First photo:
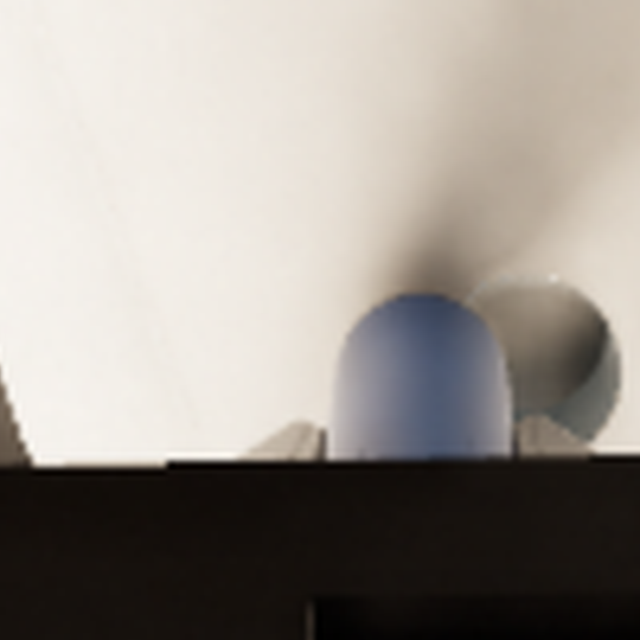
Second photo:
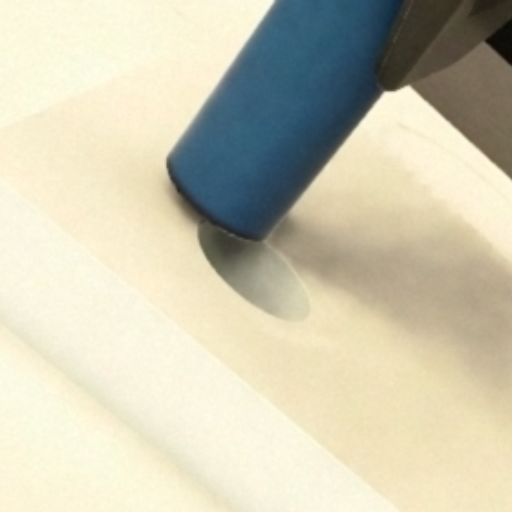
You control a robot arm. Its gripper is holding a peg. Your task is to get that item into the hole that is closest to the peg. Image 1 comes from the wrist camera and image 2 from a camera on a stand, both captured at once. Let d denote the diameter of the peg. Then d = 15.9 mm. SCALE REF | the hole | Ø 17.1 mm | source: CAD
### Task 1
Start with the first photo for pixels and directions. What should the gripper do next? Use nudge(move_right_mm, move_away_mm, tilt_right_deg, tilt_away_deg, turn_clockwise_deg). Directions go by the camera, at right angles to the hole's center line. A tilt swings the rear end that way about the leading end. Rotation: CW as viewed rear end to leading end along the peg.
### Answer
nudge(10.0, 0.5, 0, -1, 0)
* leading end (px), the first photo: (420, 378)
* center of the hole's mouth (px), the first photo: (528, 370)
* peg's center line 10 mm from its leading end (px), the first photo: (419, 420)
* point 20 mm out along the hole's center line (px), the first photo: (539, 453)
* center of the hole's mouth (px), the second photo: (256, 269)
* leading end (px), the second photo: (217, 198)
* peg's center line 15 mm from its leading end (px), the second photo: (288, 102)
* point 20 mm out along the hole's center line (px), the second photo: (357, 144)
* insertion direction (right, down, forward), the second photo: [-0.60, 0.60, 0.53]
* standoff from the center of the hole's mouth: 2.2 mm
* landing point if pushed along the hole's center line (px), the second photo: (207, 211)
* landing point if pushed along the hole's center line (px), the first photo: (420, 370)
